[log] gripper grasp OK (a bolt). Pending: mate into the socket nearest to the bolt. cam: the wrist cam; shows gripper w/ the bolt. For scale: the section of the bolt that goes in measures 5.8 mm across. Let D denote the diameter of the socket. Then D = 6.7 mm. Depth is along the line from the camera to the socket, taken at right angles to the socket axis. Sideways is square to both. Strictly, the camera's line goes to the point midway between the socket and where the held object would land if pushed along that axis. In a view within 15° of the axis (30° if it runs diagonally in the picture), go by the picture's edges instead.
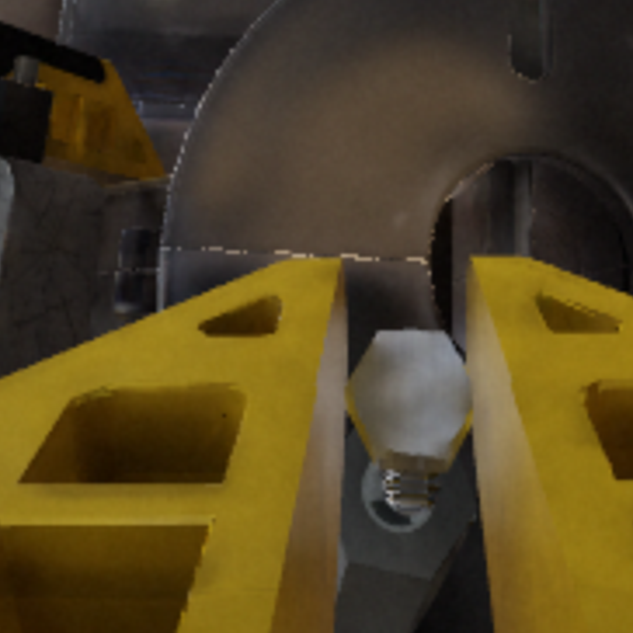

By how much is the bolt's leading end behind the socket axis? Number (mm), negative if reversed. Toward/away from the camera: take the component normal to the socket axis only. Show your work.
Leading end at [410, 483], socket at [399, 489]
Gap along the axis ≈ 8.2 mm
Pushed straight in, it lands at [400, 510]
Its miss has a component of 18.1 px toward the viewer
Scale that way ≈ 10.53 px/mm
Offset = 18.1 / 10.53 = 1.7 mm
Answer: -1.7

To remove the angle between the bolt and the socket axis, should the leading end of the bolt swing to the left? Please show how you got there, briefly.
Leading end at [410, 483]
20 mm back along its center line: [411, 407]
If it were straight, that would be at [439, 404]
The difference has a component of 24.9 px to the left
At about 12.06 px/mm, that's 24.9 / 12.06 = 2.1 mm
Its tail end leans asin(2.1 / 20) = 6° that way, so its leading end points to the right
Answer: Yes

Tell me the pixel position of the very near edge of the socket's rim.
[387, 523]

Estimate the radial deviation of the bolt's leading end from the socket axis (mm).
1.9
